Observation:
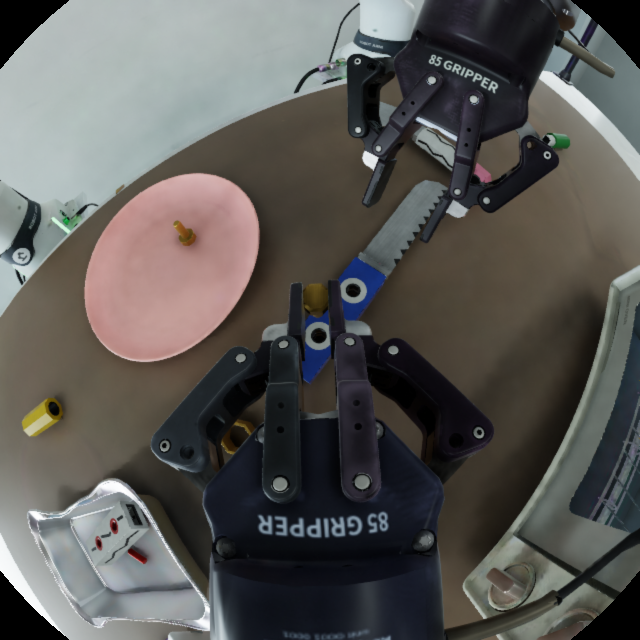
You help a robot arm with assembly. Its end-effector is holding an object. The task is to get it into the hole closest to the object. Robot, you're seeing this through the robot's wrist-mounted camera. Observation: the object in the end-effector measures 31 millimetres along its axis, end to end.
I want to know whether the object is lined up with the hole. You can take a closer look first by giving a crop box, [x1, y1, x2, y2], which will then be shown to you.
[270, 260, 370, 360]
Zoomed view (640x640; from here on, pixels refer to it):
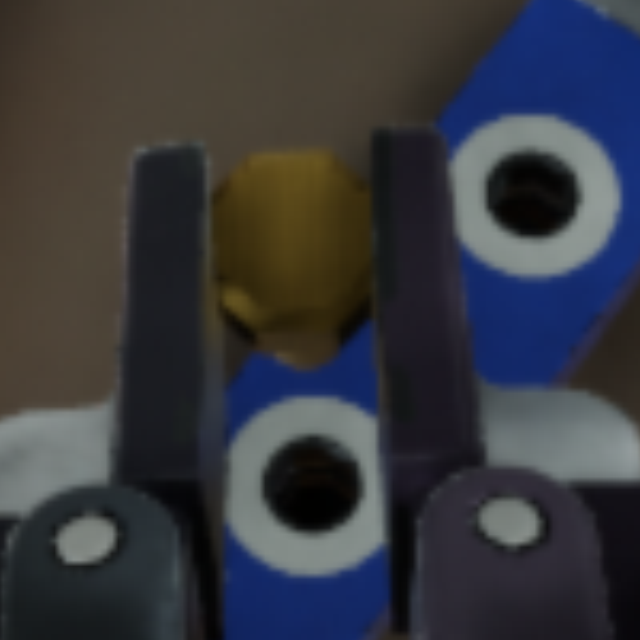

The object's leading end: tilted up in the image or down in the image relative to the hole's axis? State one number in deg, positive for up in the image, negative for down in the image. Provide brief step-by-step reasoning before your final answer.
Leading end at (307, 335)
30 mm back along its center line: (292, 236)
If it were straight, that would be at (295, 232)
The difference has a component of 3.8 px down in the image
At about 11.24 px/mm, that's 3.8 / 11.24 = 0.3 mm
Its rear end leans asin(0.3 / 30) = 1° that way, so its leading end points up in the image
So: 1

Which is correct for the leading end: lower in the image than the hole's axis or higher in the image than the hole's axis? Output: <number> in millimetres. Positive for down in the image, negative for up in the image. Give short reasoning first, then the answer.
Leading end at (307, 335), hole at (312, 484)
Gap along the axis ≈ 29.4 mm
Pushed straight in, it lands at (316, 408)
Its miss has a component of 75.5 px up in the image
Scale that way ≈ 8.48 px/mm
Offset = 75.5 / 8.48 = 8.9 mm
So: -8.9

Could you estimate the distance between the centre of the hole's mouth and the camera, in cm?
20.5 cm

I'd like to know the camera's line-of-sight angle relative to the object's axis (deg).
16

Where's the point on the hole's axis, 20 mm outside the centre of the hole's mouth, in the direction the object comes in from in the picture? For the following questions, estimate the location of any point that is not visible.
(305, 444)

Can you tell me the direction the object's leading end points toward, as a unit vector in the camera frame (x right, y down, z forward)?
[0.04, 0.25, 0.97]

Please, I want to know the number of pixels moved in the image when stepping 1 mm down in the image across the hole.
8.6
